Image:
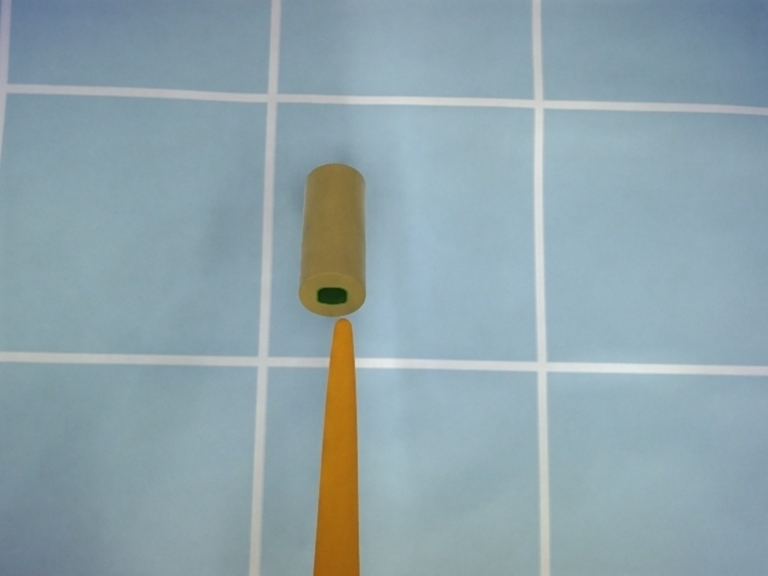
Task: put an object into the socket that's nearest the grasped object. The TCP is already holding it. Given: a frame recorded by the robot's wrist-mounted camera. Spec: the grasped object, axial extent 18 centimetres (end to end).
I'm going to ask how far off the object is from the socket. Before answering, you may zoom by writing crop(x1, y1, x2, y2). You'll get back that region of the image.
crop(260, 280, 430, 450)
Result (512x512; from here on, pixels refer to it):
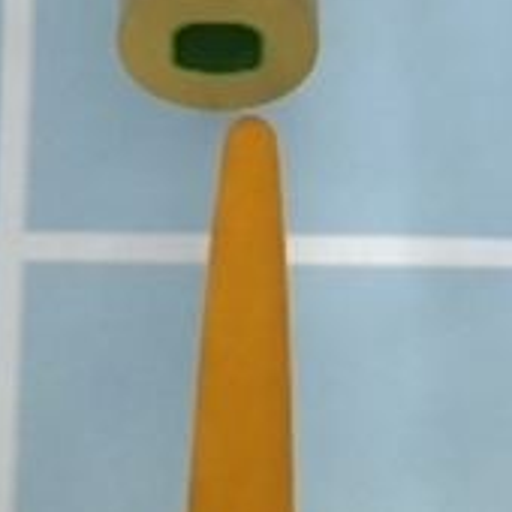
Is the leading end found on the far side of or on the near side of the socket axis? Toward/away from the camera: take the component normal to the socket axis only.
far side
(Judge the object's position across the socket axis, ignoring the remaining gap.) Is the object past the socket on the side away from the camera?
Yes
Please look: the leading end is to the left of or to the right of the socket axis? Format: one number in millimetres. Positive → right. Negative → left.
2.7
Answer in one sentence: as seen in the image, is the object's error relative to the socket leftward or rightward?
Its error is rightward.
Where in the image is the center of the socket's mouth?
(217, 49)
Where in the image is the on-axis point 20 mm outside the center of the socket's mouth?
(211, 257)
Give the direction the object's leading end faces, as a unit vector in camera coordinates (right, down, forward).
[-0.01, -0.77, 0.63]
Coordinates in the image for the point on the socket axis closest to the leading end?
(216, 101)
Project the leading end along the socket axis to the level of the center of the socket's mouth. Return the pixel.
(251, 66)
